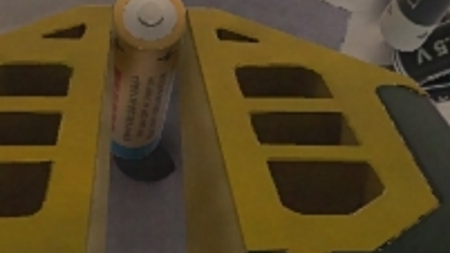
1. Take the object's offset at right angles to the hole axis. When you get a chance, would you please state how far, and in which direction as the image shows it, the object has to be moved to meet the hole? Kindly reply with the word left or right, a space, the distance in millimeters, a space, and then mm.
right 3.1 mm

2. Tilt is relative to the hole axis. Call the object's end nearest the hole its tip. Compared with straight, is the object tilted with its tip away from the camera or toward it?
It's tilted with its tip away from the camera.
